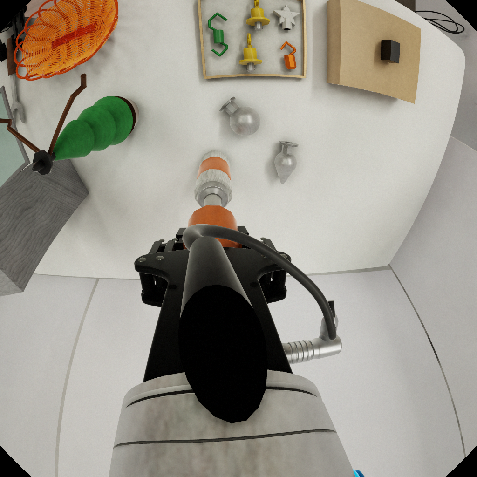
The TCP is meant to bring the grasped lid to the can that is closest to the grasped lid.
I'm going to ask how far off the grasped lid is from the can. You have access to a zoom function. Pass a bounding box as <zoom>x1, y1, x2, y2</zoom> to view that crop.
<zoom>150, 170, 250, 270</zoom>
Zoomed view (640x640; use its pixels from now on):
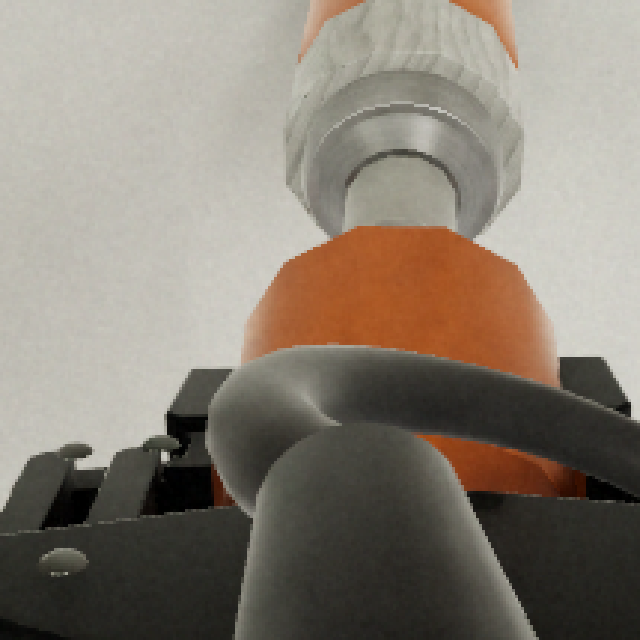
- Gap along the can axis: 27 mm
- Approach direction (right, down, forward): [-0.07, -0.66, 0.74]
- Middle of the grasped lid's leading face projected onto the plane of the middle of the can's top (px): (402, 246)
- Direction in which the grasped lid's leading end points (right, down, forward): [-0.10, -0.66, 0.74]
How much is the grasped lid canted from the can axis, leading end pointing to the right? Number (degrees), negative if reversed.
-1
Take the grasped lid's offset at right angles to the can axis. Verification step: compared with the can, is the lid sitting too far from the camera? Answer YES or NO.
NO
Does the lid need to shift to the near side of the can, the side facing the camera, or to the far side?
far
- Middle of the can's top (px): (398, 268)
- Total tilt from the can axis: 1°
